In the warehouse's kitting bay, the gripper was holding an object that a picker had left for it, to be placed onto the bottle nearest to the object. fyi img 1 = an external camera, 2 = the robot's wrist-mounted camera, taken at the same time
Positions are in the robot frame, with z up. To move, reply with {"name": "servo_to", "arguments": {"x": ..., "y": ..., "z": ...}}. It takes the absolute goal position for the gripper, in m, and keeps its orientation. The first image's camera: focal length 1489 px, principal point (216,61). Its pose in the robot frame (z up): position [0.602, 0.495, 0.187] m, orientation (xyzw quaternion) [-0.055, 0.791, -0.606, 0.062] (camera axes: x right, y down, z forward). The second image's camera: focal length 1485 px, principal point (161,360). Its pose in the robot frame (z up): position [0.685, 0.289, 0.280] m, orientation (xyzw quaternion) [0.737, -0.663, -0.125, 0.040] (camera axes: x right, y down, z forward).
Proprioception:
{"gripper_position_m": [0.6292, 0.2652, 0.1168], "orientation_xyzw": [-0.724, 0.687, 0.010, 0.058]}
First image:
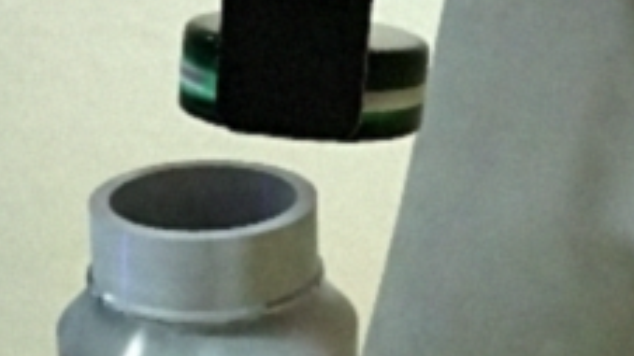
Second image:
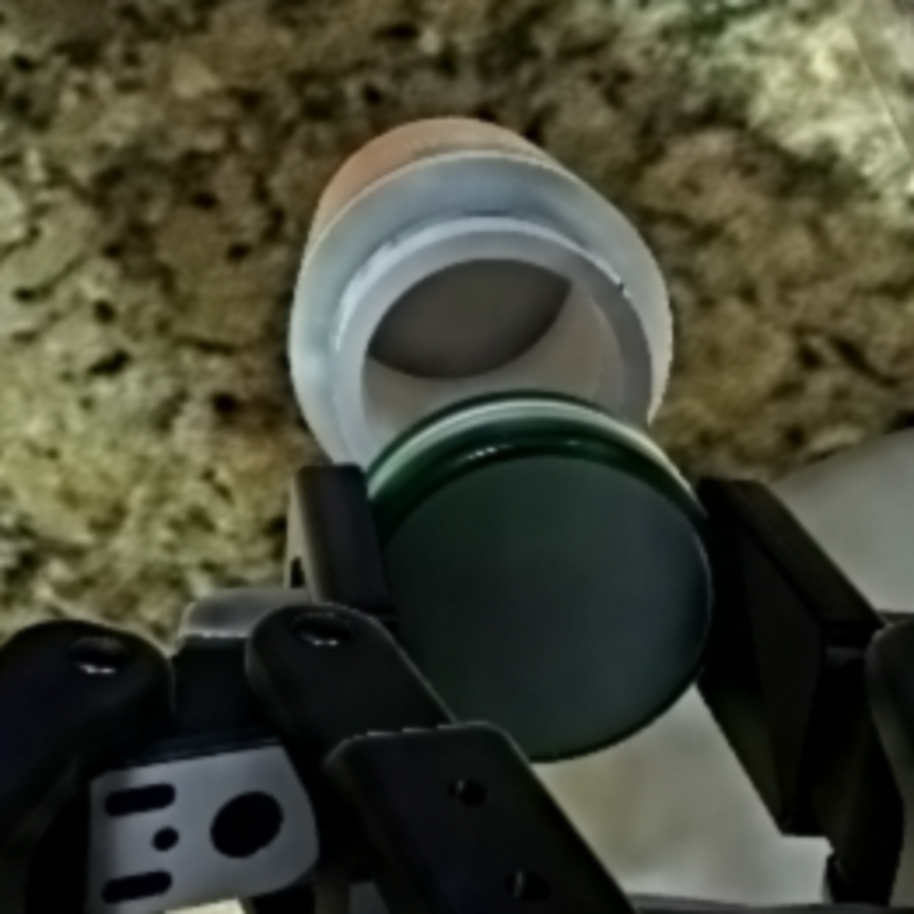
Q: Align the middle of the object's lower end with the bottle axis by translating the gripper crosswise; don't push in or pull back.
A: {"name": "servo_to", "arguments": {"x": 0.6449, "y": 0.2688, "z": 0.1168}}
